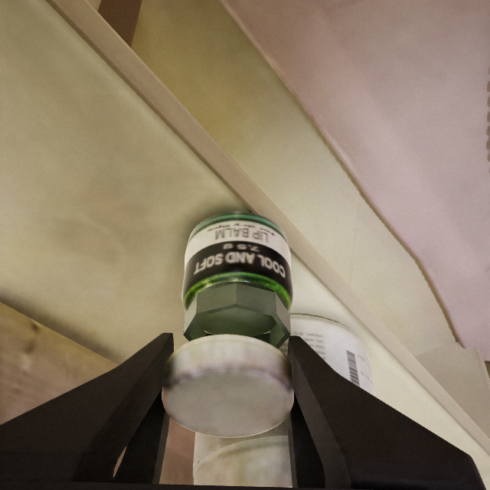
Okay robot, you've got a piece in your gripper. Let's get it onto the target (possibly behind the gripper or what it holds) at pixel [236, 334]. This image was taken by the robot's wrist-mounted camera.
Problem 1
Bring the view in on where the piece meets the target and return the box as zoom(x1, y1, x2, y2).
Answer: zoom(140, 250, 360, 470)
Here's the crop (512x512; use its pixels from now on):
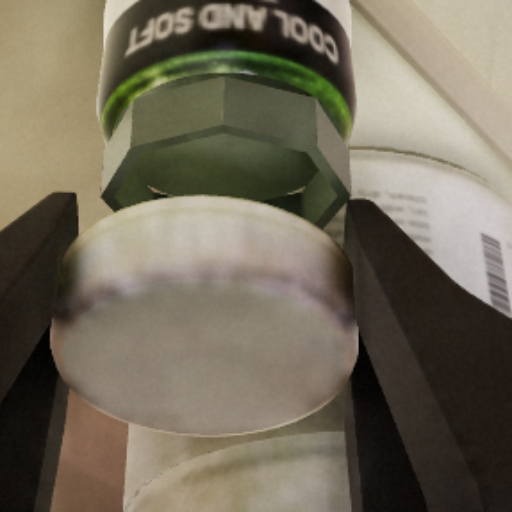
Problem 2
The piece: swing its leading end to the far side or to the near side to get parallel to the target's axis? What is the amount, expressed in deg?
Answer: 7° to the near side
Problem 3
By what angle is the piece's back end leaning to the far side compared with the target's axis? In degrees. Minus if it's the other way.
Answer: -7
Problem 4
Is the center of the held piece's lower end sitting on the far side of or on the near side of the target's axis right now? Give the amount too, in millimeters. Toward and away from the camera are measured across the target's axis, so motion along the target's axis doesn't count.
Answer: 5.7 mm to the far side
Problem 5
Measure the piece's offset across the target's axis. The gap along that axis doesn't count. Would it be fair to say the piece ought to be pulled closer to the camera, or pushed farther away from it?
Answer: pulled
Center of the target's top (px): (225, 196)
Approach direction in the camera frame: [0.00, -0.76, 0.65]
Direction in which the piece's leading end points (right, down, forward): [0.01, -0.68, 0.73]
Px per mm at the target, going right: 9.1
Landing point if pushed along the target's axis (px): (208, 223)
